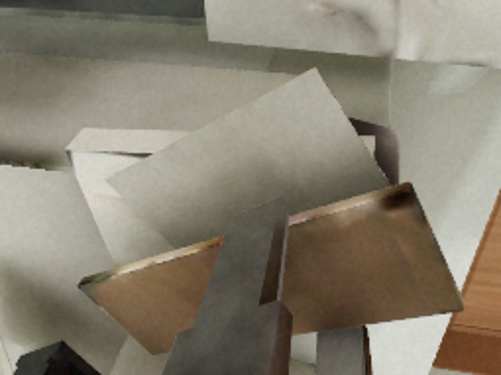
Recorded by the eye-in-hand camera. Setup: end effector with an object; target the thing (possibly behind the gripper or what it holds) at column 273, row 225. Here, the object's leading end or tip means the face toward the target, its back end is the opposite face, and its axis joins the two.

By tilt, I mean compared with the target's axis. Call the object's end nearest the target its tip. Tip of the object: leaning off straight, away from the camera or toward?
Away
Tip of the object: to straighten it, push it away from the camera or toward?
Toward
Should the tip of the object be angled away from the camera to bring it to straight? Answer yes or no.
no
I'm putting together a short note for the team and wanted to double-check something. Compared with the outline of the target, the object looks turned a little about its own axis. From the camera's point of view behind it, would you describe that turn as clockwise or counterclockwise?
Clockwise
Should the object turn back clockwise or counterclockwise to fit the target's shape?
counterclockwise
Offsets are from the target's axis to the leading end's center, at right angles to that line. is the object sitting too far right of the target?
no
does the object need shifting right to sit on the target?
yes
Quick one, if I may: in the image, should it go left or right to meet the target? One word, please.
right
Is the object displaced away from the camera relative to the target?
Yes
